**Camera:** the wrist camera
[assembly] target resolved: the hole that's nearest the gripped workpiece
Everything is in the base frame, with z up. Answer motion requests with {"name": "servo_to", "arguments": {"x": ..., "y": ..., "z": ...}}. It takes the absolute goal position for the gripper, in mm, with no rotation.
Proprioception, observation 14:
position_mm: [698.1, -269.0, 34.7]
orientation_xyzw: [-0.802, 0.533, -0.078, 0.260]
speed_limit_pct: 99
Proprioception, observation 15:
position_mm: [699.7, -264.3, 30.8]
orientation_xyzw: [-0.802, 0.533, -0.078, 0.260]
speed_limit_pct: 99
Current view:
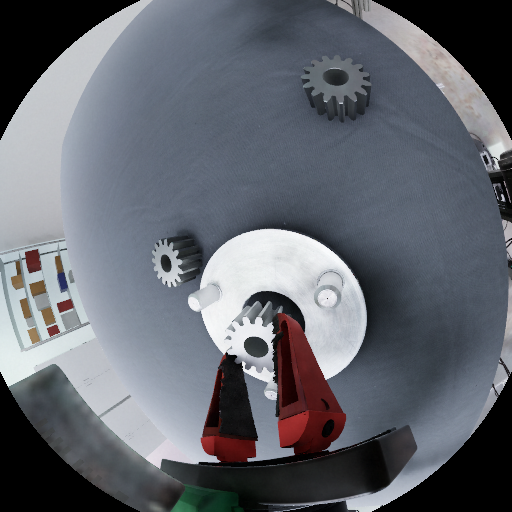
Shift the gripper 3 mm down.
{"name": "servo_to", "arguments": {"x": 699.7, "y": -264.3, "z": 27.8}}
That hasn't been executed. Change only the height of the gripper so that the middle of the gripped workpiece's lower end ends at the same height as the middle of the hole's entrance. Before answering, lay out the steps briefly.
Now at [699.7, -264.3, 30.8]
Move by [0.0, 0.0, -9.2]
x: 699.7 + 0.0 = 699.7
y: -264.3 + 0.0 = -264.3
z: 30.8 - 9.2 = 21.6
Answer: {"name": "servo_to", "arguments": {"x": 699.7, "y": -264.3, "z": 21.6}}
